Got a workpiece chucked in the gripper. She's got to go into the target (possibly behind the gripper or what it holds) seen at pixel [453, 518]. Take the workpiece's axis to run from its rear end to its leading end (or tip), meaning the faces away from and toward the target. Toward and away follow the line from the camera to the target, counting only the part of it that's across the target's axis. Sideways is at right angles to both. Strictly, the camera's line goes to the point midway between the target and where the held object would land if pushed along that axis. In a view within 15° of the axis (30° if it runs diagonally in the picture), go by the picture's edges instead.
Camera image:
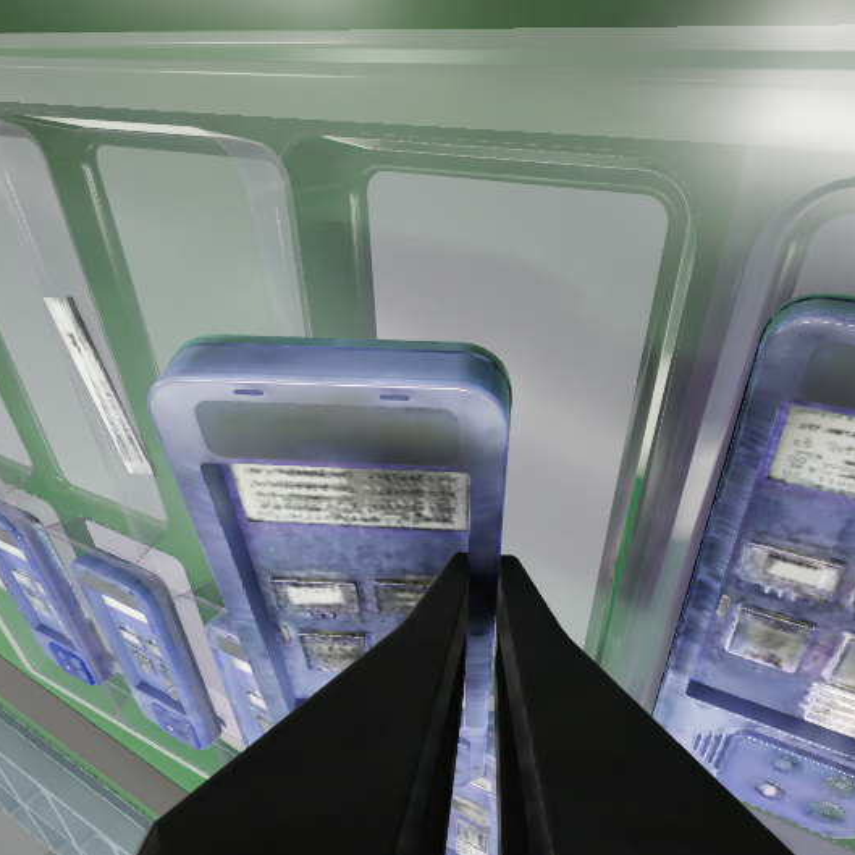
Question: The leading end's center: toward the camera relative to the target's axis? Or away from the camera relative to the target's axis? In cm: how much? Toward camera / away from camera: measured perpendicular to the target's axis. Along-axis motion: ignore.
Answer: Away, 1.0 cm
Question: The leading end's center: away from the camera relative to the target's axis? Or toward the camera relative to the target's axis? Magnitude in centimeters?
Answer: Away, 1.0 cm
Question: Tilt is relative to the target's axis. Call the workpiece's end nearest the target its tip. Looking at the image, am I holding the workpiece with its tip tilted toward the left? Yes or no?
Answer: Yes
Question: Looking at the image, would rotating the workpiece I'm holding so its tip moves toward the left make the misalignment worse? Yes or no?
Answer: Yes
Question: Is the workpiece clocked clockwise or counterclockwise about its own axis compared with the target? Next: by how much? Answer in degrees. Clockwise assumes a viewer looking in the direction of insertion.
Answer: Clockwise, 1°
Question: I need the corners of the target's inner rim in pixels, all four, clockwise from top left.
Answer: (262, 129), (719, 160), (577, 772), (344, 665)
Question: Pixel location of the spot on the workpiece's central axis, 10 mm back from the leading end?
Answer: (382, 634)
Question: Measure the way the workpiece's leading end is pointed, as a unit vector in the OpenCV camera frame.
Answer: [0.06, -0.66, 0.75]
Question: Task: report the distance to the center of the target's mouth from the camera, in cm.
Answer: 14.6 cm
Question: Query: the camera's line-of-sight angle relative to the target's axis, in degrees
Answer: 46°
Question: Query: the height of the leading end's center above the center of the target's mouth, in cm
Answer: 2.3 cm
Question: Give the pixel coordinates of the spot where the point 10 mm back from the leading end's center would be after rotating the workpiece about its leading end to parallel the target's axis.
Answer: (364, 627)
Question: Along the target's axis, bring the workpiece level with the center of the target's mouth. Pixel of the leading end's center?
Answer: (437, 540)
